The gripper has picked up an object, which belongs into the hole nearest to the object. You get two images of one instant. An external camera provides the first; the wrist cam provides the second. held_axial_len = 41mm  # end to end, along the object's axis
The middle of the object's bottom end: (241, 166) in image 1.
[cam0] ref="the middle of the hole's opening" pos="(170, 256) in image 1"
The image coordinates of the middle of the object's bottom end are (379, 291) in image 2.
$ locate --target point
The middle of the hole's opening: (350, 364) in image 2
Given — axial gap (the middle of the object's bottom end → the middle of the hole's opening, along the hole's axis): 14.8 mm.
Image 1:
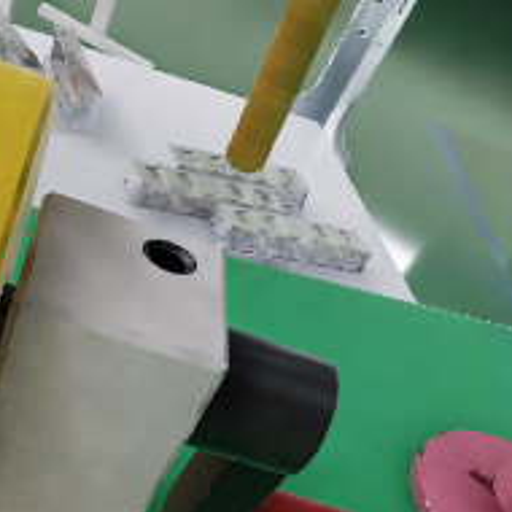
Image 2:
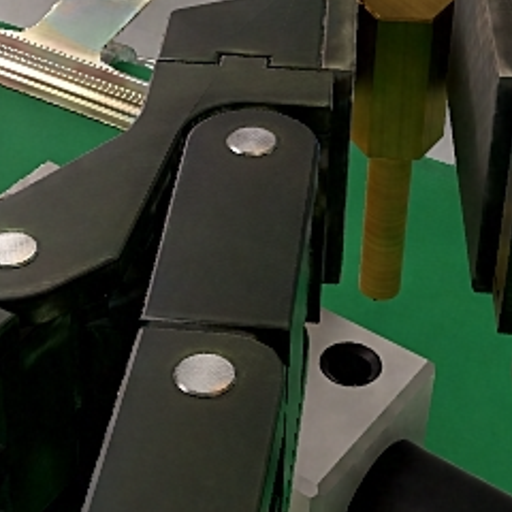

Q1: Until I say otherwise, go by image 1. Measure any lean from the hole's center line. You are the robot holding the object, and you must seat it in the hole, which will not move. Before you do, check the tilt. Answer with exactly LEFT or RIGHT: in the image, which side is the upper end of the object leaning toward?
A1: LEFT

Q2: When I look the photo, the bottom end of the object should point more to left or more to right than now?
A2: left

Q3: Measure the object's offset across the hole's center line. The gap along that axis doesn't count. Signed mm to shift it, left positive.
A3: 3.5 mm

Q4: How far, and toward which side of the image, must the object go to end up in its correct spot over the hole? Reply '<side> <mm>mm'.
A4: left 3.5mm
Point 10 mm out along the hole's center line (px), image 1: (199, 189)
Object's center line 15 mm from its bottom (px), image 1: (300, 33)
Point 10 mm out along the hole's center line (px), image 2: (357, 305)
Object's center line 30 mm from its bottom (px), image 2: (397, 82)
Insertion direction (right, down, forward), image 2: [-0.05, 0.82, 0.57]
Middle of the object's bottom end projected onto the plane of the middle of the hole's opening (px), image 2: (368, 380)
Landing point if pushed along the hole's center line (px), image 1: (192, 268)

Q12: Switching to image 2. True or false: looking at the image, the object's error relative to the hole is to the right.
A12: True

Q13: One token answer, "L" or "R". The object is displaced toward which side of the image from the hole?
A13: R
